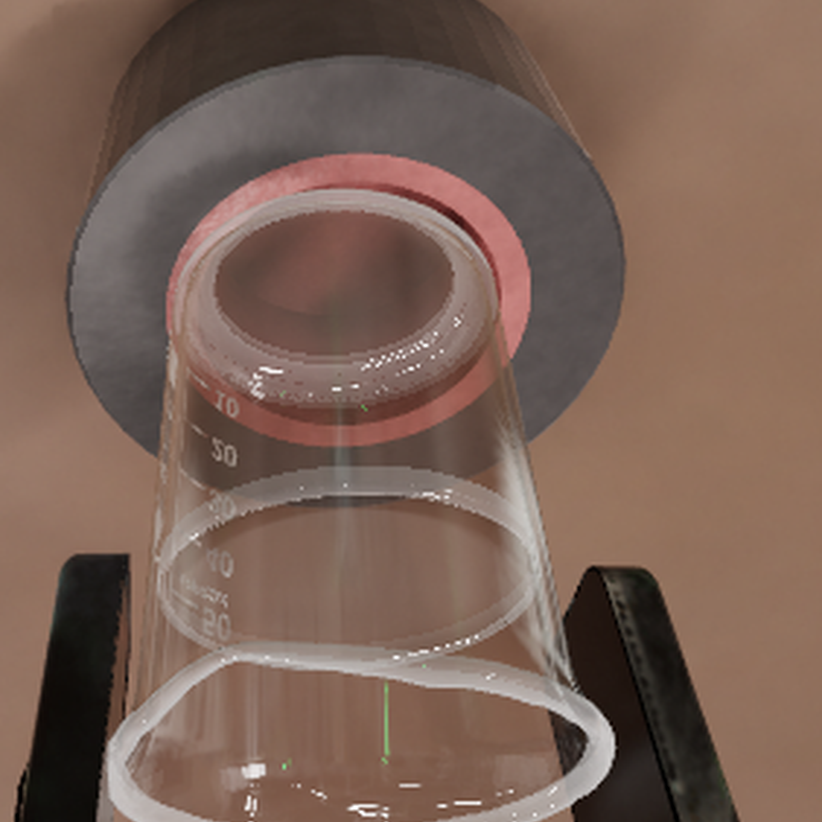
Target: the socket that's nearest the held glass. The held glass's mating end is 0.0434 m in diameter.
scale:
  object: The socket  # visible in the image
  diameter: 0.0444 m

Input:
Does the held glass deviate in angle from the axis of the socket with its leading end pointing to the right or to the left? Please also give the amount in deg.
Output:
3° right
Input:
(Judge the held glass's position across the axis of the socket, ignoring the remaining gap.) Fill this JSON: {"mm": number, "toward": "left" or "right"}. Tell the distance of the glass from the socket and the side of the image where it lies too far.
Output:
{"mm": 1.7, "toward": "left"}
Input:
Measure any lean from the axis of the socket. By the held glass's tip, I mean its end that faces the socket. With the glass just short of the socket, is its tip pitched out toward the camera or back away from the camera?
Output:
Out toward the camera
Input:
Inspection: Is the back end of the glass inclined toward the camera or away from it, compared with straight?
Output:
The back end is inclined 13° away from the camera.
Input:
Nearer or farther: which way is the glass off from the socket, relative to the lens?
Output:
Nearer
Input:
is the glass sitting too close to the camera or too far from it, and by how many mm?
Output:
too close to the camera, 8.8 mm
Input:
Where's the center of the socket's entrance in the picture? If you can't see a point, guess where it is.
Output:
(350, 311)
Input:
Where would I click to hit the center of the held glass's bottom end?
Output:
(334, 283)
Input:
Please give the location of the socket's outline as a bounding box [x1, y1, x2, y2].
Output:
[196, 181, 500, 425]
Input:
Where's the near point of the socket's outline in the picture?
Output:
(334, 183)
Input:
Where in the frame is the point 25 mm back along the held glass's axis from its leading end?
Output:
(342, 446)
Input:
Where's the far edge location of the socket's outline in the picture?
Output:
(364, 424)
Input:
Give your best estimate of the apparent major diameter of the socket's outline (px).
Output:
305
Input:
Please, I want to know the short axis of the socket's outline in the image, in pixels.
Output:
241
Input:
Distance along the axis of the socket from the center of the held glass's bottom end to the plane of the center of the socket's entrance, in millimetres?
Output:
4.4 mm
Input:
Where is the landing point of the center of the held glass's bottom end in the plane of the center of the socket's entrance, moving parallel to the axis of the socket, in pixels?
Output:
(332, 264)
